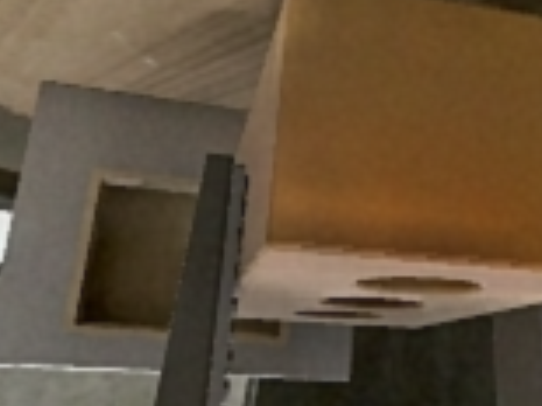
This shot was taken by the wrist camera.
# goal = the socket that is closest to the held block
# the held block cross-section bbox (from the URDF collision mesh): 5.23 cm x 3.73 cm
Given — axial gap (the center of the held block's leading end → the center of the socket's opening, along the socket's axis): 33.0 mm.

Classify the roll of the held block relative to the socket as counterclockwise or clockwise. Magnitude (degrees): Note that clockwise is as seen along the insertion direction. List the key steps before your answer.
Across its leading end, its midline runs from [319, 322] to [328, 179]
Matched to the socket, that would run from [318, 322] to [329, 179]
So it's rolled about 1° counterclockwise
Answer: counterclockwise, 1°
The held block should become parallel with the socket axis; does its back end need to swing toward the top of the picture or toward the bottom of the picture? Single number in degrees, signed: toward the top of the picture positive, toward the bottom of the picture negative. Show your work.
Leading end at [324, 248]
50 mm back along its center line: [375, 206]
If it were straight, that would be at [377, 239]
The difference has a component of 33.2 px toward the top of the picture
At about 5.13 px/mm, that's 33.2 / 5.13 = 6.5 mm
Its back end leans asin(6.5 / 50) = 7° that way, so its leading end points toward the bottom of the picture
Answer: -7
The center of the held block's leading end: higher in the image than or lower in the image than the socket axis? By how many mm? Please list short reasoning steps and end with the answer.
Leading end at [324, 248], socket at [191, 257]
Gap along the axis ≈ 33.0 mm
Pushed straight in, it lands at [301, 252]
Its miss has a component of 6.8 px toward the top of the picture
Scale that way ≈ 3.42 px/mm
Offset = 6.8 / 3.42 = 2.0 mm
Answer: higher, 2.0 mm
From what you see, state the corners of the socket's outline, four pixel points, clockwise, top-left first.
[101, 175], [294, 197], [279, 338], [73, 325]
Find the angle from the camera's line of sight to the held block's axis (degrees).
15°
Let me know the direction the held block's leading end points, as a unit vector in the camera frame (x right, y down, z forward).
[-0.29, 0.34, 0.90]
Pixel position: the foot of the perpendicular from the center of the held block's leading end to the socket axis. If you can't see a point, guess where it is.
[195, 255]
